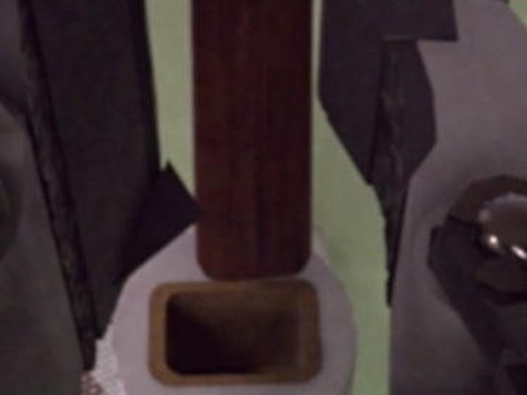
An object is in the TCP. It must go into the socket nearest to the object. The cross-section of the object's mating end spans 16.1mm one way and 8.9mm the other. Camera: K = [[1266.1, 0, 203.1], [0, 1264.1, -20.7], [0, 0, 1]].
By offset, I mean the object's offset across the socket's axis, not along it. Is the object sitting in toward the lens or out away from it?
out
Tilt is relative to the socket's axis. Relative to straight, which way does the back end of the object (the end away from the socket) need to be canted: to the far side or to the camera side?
Camera side
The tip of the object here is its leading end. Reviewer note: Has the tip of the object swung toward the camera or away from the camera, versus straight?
The tip has swung 8° toward the camera.
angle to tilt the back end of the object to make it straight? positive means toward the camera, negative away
+8°
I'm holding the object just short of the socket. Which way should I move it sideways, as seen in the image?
Left.
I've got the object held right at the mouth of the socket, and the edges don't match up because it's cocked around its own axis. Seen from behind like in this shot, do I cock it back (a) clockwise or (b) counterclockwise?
a
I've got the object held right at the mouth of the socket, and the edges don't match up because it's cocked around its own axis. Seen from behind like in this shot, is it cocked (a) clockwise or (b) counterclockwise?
b
